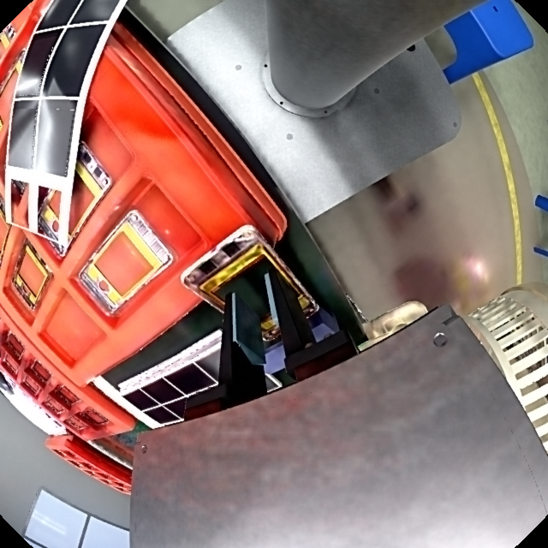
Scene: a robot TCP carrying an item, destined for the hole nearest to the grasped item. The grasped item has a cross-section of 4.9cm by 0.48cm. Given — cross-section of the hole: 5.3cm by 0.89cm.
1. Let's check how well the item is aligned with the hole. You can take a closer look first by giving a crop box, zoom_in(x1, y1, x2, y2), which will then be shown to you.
zoom_in(170, 150, 430, 410)
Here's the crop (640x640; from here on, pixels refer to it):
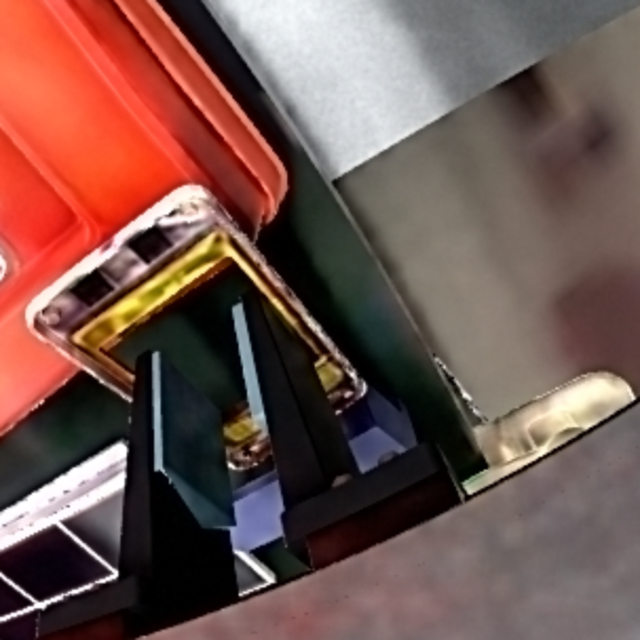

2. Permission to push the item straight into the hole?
No. Swing the item's tail end 4.6 deg toward the bottom of the picture and 2.5 deg further from the camera, pivoting on its leading end. Roll it 6.6 deg clockwise, as seen from its tail end. Move the item 15.9 mm toward the bottom of the picture and 14.3 mm further from the camera. Then slide it straight in.

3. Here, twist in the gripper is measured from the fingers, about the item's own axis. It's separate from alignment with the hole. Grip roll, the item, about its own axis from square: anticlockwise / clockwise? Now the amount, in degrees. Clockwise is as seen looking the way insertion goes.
anticlockwise, 6.0 deg

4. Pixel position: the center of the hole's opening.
(263, 462)

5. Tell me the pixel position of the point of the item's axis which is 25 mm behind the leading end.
(264, 396)

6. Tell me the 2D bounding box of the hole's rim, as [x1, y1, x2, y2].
[200, 415, 333, 505]

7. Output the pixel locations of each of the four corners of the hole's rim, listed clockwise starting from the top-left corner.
(200, 484), (325, 415), (333, 437), (205, 505)

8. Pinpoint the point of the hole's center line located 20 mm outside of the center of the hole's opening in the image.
(228, 445)

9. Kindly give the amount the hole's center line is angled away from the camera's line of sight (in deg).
37.7 deg

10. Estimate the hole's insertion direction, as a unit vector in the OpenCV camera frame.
[0.55, 0.47, 0.69]

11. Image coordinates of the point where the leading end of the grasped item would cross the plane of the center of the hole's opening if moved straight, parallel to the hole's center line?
(317, 438)
